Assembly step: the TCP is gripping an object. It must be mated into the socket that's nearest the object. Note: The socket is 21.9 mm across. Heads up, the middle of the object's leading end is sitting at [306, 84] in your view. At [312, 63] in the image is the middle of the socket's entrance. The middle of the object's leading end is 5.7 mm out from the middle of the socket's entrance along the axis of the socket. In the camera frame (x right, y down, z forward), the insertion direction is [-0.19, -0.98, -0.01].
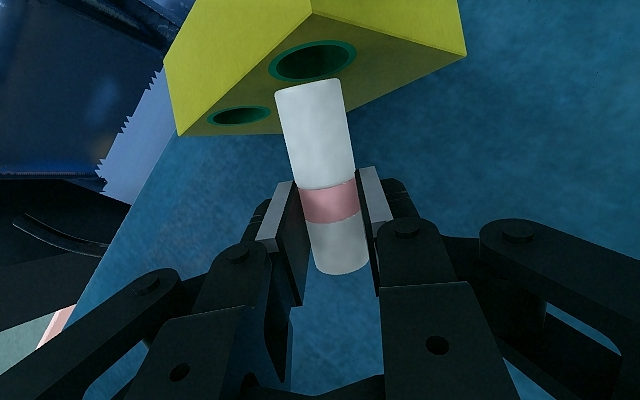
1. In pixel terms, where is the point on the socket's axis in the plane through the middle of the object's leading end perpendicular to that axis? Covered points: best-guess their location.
[316, 82]
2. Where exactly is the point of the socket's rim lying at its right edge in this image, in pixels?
[349, 55]
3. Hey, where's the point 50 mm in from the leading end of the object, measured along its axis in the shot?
[337, 235]
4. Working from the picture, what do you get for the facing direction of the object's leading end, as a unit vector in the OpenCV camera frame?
[-0.20, -0.93, -0.31]
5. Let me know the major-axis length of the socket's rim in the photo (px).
75 px
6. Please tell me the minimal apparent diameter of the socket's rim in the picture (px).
31 px
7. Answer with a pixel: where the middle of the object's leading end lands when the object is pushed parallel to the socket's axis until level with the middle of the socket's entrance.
[302, 65]
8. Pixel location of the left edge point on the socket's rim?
[276, 71]
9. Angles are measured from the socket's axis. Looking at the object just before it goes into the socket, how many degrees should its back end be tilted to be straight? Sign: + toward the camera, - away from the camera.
+17°
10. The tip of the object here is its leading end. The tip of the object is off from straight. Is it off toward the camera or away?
toward
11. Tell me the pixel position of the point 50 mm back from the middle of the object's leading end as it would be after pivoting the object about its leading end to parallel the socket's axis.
[338, 249]
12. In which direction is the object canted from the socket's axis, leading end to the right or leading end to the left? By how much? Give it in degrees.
Left, 1°
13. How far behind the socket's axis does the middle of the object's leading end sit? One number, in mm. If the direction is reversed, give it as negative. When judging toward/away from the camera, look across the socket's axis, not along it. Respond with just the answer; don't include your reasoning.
0
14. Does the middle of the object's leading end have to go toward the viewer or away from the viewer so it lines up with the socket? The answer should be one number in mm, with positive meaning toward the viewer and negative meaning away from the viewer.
0
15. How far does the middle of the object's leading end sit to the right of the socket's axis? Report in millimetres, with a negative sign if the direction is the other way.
-3
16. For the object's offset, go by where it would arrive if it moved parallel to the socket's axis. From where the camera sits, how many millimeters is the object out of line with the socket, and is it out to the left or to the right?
3 mm, to the left
